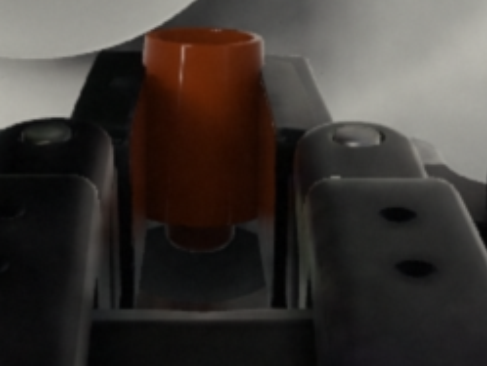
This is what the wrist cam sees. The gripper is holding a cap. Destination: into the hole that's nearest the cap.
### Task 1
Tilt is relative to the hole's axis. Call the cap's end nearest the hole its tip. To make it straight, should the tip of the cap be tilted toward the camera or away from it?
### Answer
The tip should be tilted 10° away from the camera.
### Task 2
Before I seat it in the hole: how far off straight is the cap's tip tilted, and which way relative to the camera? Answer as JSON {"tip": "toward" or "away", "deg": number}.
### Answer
{"tip": "toward", "deg": 10}
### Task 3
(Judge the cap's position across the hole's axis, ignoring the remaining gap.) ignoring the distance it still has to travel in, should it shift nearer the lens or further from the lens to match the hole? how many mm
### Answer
nearer the lens, 1.5 mm
